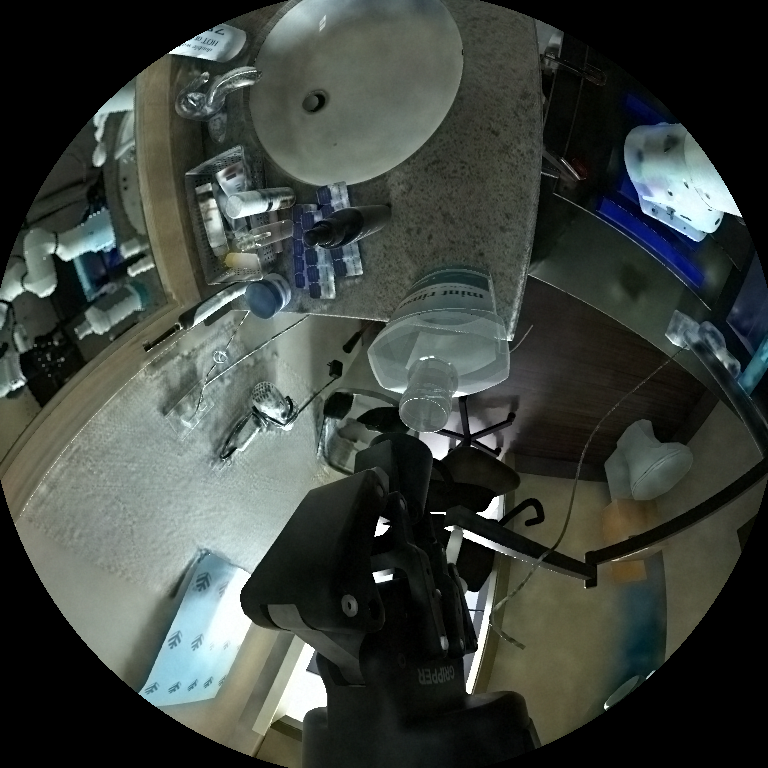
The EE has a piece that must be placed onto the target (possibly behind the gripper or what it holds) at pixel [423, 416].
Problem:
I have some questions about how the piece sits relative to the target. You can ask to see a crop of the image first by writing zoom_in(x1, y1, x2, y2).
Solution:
zoom_in(330, 360, 480, 510)
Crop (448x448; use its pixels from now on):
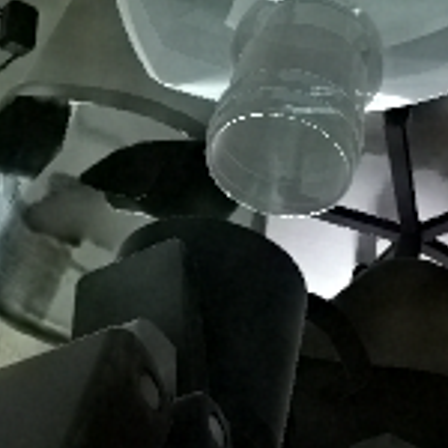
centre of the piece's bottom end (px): (210, 284)
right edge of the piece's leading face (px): (305, 307)
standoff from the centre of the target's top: 30.0 mm
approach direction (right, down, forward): [0.29, -0.62, 0.73]

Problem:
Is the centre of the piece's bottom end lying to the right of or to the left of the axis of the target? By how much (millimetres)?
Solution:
left, 7.1 mm

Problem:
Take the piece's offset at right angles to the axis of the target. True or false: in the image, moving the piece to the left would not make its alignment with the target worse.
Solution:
False

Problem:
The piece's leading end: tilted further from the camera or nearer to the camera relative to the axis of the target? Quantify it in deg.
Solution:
further, 5°

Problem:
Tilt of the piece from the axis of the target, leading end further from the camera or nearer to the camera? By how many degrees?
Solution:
further, 5°
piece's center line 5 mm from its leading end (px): (205, 302)

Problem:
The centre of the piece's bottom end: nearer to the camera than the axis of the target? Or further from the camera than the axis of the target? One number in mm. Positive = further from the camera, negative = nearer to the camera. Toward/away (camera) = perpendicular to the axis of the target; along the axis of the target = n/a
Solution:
8.4

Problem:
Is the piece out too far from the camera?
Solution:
Yes
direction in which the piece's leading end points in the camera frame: [0.23, -0.56, 0.79]

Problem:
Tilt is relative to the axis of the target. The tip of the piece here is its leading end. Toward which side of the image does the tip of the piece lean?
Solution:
Left

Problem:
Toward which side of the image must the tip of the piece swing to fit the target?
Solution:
Right
